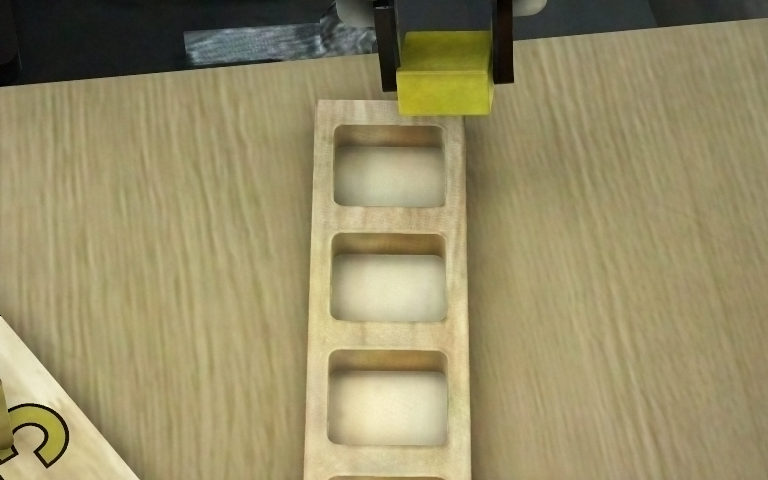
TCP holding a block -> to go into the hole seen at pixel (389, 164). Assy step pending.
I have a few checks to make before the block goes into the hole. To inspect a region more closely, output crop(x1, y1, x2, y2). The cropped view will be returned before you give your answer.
crop(230, 0, 640, 410)
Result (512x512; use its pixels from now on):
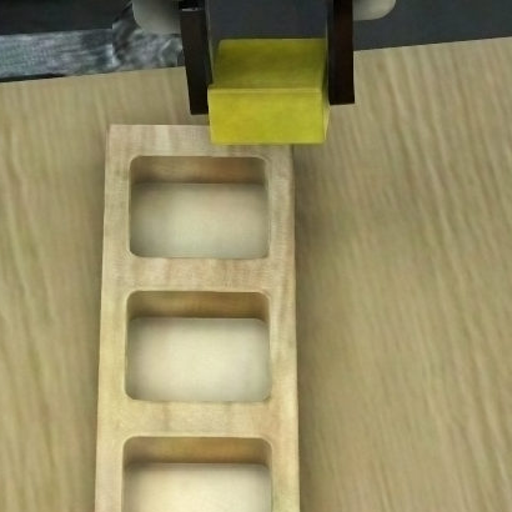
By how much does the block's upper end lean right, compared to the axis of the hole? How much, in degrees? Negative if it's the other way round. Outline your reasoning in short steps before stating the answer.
Lower end at (273, 118)
10 mm back along its center line: (271, 86)
If it were straight, that would be at (274, 93)
The difference has a component of 3.1 px left
At about 3.64 px/mm, that's 3.1 / 3.64 = 0.9 mm
Its upper end leans asin(0.9 / 10) = 5° that way, so its lower end points right
Answer: -5
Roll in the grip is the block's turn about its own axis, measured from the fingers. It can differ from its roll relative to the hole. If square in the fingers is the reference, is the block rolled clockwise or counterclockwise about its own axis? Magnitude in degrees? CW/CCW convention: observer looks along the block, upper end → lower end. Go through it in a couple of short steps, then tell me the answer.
Across its lower end, its midline runs from (217, 119) to (329, 118)
Square in the fingers, that would run from (217, 122) to (329, 114)
So it's rolled about 7° clockwise
Answer: Clockwise, 7 degrees
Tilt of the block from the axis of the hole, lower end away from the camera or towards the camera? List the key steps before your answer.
Lower end at (273, 118)
10 mm back along its center line: (271, 86)
If it were straight, that would be at (274, 93)
The difference has a component of 8.1 px away from the camera
At about 2.62 px/mm, that's 8.1 / 2.62 = 3.1 mm
Its upper end leans asin(3.1 / 10) = 18° that way, so its lower end points towards the camera
Answer: Towards
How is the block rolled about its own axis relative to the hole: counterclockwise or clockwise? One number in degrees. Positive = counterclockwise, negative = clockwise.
-6
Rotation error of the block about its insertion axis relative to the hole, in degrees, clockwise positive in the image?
+6
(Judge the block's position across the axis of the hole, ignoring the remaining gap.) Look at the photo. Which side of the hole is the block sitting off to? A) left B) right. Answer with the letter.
B
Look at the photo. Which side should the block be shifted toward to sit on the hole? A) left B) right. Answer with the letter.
A
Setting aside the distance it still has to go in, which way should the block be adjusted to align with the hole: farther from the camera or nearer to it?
Nearer
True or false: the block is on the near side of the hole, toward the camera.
False
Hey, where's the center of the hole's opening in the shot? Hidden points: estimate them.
(198, 205)
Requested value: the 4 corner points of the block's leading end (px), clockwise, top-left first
(223, 92), (334, 91), (324, 145), (211, 146)
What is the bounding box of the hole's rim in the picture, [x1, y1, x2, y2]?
[126, 154, 269, 258]
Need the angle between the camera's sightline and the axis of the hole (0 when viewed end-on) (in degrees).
42 degrees
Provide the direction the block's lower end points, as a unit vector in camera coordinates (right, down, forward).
[0.08, 0.85, 0.53]
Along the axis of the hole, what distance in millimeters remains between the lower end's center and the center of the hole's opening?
27.6 mm
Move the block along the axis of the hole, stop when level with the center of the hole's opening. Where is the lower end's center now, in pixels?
(271, 185)
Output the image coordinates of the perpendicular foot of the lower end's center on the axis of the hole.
(199, 139)
